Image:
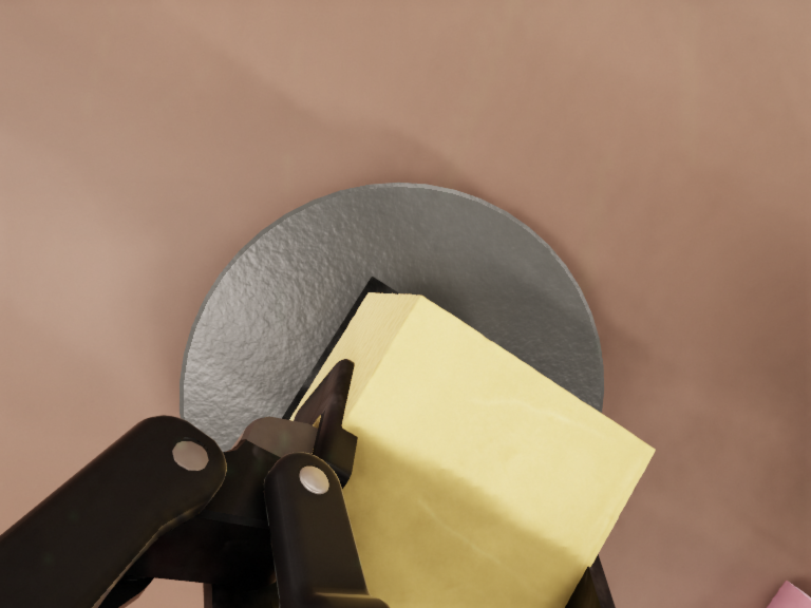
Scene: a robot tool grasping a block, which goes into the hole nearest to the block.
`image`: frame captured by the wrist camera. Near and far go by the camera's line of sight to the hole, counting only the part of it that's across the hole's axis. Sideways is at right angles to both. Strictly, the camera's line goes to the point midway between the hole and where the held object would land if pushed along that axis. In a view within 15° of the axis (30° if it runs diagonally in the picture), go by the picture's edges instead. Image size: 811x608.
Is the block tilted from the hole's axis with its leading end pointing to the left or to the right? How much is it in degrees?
Left, 8°

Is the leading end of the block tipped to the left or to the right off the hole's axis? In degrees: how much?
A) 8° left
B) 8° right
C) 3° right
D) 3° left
A

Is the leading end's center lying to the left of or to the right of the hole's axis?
Left

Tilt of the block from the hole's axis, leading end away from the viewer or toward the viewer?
Away

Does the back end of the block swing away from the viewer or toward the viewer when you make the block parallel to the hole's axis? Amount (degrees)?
Away, 3°
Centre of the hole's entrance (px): (401, 400)
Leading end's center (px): (402, 433)
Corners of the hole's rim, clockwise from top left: (371, 275), (523, 372), (429, 516), (273, 429)
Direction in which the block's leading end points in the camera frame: [-0.24, -0.02, 0.97]
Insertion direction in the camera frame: [-0.13, -0.13, 0.98]
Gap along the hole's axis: 31.1 mm
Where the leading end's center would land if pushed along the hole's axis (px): (391, 402)
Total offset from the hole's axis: 3.5 mm
